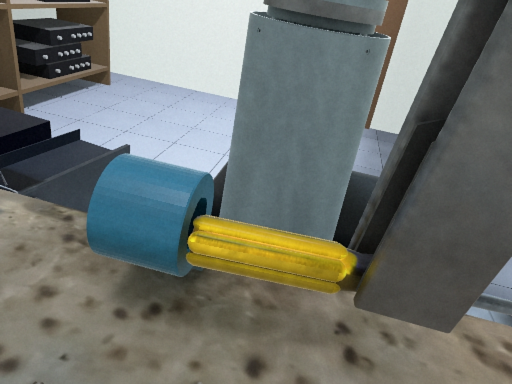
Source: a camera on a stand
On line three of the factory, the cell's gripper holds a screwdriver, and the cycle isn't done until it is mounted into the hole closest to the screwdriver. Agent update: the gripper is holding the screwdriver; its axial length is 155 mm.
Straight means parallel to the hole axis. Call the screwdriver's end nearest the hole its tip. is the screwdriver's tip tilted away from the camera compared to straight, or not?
no

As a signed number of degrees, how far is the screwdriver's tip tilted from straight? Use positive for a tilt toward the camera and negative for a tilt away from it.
+6°

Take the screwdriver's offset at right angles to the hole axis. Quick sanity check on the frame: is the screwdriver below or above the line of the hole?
Below

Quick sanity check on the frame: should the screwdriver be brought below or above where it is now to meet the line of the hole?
Above

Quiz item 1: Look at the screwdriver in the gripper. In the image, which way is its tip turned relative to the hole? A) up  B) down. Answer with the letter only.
B

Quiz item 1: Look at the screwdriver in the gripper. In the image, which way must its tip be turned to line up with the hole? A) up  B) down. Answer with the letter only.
A

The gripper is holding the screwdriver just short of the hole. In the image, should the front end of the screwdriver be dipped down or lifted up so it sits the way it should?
up

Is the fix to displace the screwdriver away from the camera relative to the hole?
Yes
